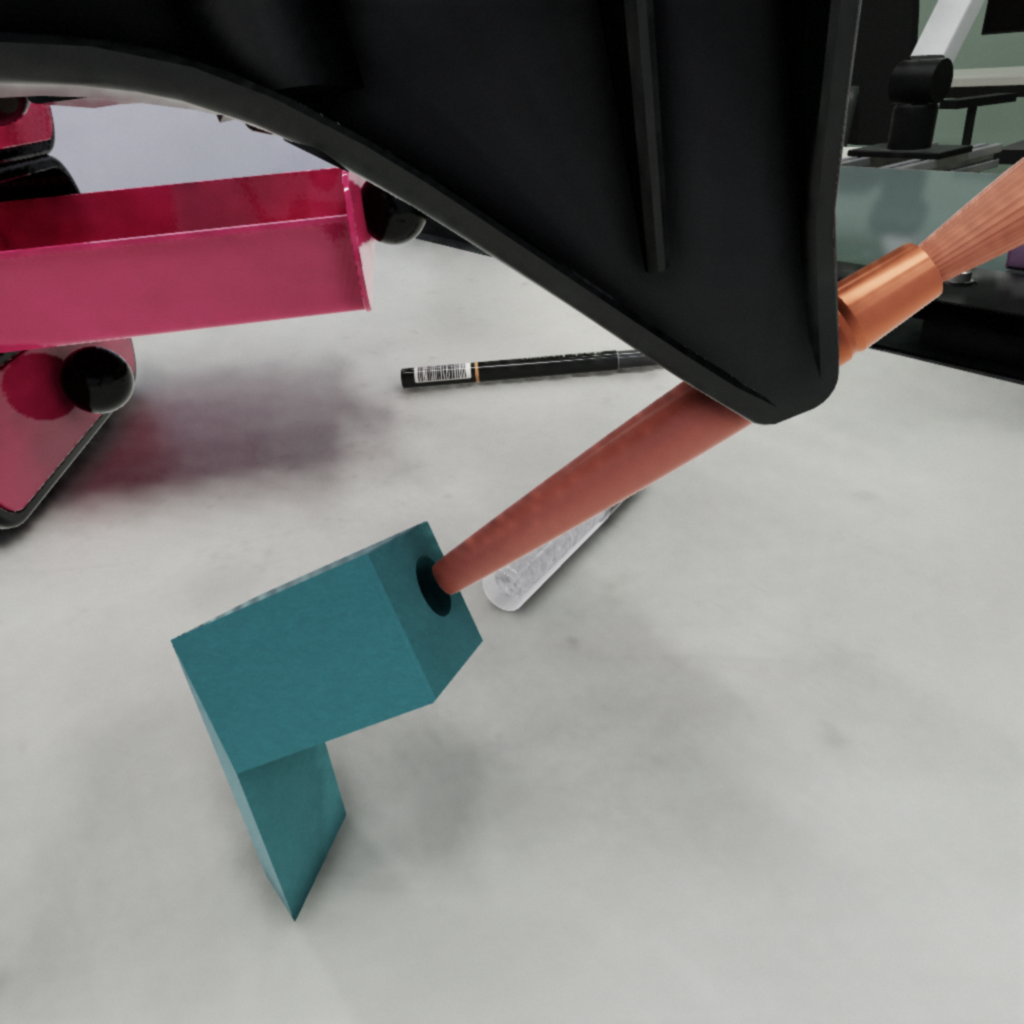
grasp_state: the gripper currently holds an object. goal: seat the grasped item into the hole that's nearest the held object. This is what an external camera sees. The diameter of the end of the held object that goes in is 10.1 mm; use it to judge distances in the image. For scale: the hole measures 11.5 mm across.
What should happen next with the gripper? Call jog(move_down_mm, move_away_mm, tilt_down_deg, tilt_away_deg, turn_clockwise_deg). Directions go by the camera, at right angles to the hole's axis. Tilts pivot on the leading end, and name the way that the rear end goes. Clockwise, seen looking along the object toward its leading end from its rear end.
jog(0.2, -0.3, 10, -5, 0)

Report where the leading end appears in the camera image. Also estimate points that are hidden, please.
(438, 582)

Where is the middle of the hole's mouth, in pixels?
(433, 585)

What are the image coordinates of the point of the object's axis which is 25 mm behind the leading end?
(555, 506)

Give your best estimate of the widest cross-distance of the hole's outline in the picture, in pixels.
65

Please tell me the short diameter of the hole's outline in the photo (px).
27

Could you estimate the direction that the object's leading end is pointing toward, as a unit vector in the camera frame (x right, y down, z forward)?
[-0.82, 0.54, 0.19]

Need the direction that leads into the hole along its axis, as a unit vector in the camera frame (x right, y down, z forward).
[-0.88, 0.38, 0.29]

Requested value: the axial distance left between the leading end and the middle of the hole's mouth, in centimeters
0.08

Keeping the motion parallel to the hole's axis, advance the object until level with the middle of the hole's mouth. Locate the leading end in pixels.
(434, 584)
